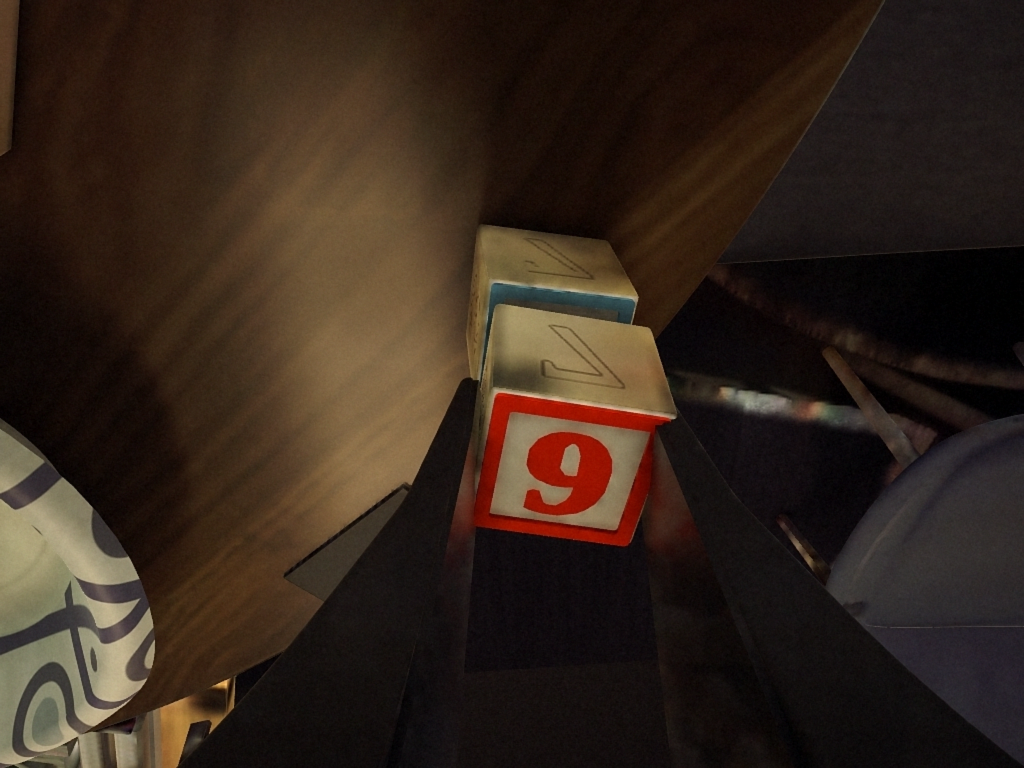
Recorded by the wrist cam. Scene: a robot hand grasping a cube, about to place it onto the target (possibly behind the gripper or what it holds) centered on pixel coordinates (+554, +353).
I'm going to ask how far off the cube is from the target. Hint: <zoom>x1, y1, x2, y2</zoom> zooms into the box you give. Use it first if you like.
<zoom>350, 210, 700, 560</zoom>
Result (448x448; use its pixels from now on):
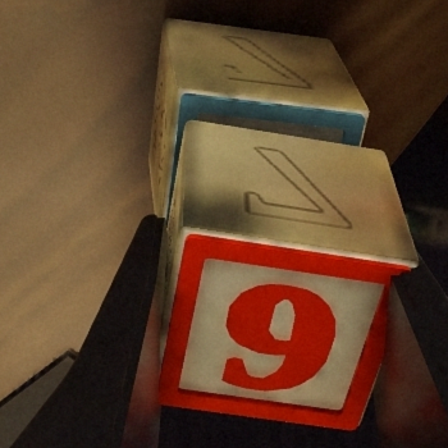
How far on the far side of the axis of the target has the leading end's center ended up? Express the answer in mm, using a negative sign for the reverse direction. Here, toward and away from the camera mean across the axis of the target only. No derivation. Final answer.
2.5
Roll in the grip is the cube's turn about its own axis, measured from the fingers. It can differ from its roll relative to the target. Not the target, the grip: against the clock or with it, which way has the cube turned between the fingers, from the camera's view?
with
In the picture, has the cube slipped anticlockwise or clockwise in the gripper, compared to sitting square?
clockwise
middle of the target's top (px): [261, 183]
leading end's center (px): [266, 216]
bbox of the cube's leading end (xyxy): [157, 116, 387, 304]
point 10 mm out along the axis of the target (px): [268, 219]
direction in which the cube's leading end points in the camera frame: [0.02, -0.57, 0.82]
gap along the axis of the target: 5.5 mm
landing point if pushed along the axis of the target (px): [262, 197]
